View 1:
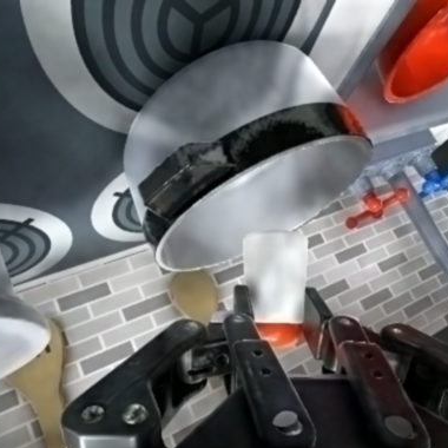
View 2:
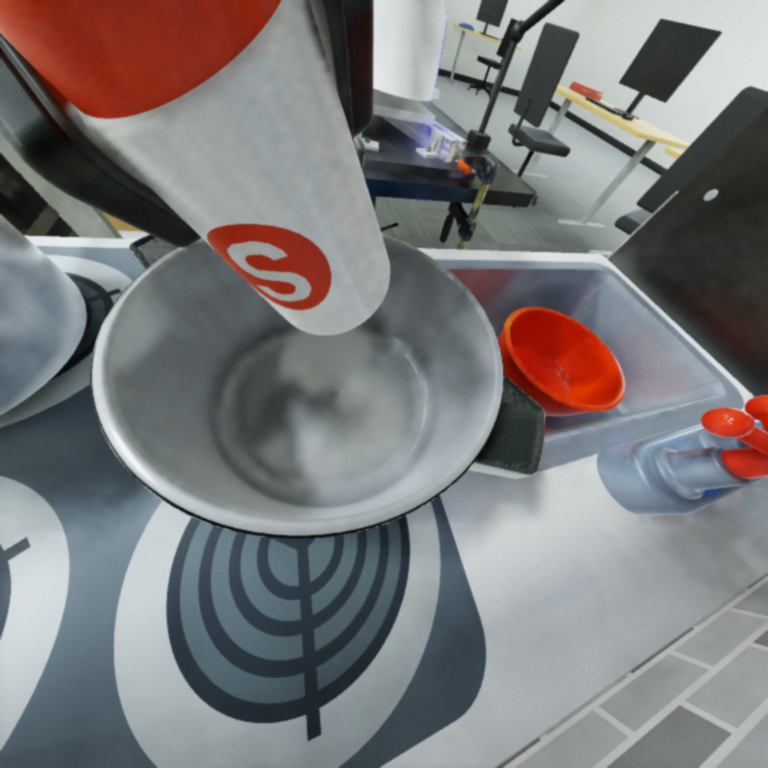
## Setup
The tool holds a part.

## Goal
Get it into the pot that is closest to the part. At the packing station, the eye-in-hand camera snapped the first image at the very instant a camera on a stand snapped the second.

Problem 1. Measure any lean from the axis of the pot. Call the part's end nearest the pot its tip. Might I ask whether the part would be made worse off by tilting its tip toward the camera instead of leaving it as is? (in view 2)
No
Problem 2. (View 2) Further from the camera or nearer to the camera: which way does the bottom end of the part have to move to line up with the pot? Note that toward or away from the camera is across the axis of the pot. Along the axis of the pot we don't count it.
nearer
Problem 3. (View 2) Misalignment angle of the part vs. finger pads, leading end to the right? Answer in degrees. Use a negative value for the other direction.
0
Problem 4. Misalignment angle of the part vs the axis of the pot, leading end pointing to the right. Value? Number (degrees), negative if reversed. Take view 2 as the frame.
22
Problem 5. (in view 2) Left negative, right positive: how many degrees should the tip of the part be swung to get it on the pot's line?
-22°
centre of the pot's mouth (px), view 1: (262, 219)
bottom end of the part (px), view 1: (275, 237)
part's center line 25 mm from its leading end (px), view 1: (274, 283)
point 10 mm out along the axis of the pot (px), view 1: (271, 235)
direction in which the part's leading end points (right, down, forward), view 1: [0.03, -0.99, 0.11]
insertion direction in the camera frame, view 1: [-0.42, -0.89, 0.17]
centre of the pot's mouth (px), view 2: (333, 318)
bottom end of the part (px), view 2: (334, 284)
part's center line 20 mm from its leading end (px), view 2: (298, 225)
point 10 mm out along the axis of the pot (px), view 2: (333, 294)
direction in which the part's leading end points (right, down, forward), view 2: [0.18, 0.22, 0.96]
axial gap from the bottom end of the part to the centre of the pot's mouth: 13 mm
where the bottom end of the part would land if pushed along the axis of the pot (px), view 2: (334, 315)
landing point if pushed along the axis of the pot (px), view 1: (264, 217)
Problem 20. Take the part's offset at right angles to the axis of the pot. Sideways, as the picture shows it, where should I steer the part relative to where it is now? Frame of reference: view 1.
Further left
